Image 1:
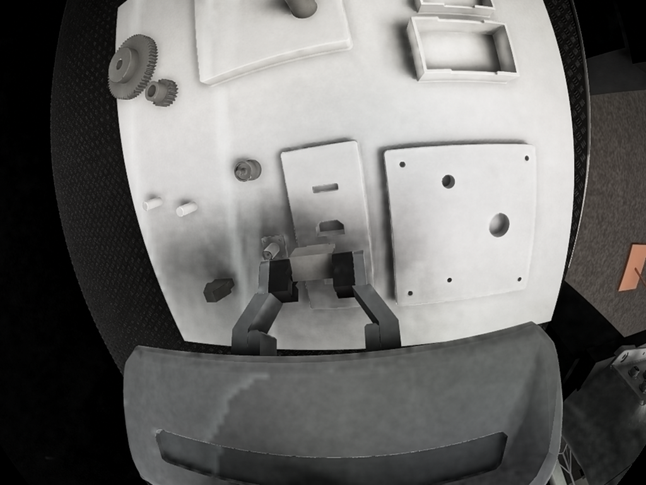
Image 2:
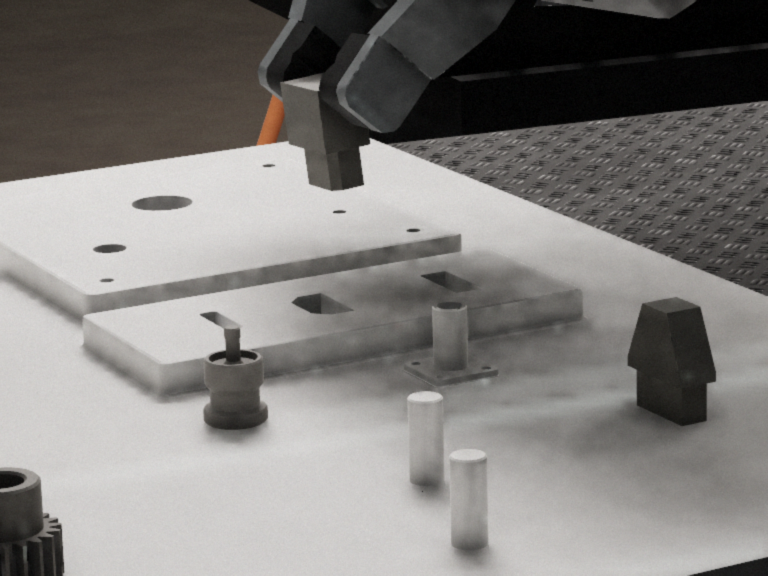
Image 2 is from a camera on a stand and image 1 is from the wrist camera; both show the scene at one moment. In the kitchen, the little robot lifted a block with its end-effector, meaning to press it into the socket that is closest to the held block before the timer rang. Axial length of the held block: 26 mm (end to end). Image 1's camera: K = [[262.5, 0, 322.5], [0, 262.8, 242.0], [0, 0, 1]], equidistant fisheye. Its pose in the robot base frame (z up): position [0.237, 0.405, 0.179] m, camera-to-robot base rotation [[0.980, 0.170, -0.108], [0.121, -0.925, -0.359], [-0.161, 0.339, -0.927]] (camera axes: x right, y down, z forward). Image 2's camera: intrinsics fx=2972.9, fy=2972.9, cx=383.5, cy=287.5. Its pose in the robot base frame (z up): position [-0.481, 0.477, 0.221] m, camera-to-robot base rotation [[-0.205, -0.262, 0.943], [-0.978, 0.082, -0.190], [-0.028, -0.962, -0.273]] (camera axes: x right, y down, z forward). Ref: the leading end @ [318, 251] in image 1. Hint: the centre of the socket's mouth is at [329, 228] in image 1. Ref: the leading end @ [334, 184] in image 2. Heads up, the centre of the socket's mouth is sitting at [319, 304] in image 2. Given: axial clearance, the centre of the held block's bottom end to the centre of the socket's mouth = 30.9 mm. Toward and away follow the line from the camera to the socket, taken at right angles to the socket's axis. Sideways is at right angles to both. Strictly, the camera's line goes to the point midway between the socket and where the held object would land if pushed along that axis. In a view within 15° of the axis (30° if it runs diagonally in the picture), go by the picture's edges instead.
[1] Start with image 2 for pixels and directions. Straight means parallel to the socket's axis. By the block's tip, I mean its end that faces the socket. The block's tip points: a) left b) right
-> b
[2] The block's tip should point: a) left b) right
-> a
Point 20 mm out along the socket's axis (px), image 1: [325, 238]
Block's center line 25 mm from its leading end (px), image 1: [312, 267]
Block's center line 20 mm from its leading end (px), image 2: [323, 104]
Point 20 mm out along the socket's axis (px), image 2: [317, 226]
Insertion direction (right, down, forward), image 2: [0.03, 0.96, 0.27]
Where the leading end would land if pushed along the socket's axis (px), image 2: [338, 304]
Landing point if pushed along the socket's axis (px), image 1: [327, 234]
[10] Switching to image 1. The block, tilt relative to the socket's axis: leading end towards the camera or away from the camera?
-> Away
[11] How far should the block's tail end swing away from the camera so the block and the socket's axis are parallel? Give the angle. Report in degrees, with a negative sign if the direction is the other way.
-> +6
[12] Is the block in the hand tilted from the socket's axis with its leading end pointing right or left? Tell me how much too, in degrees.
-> Left, 1°
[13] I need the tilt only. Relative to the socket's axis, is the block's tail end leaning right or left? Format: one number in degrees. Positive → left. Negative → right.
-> -1
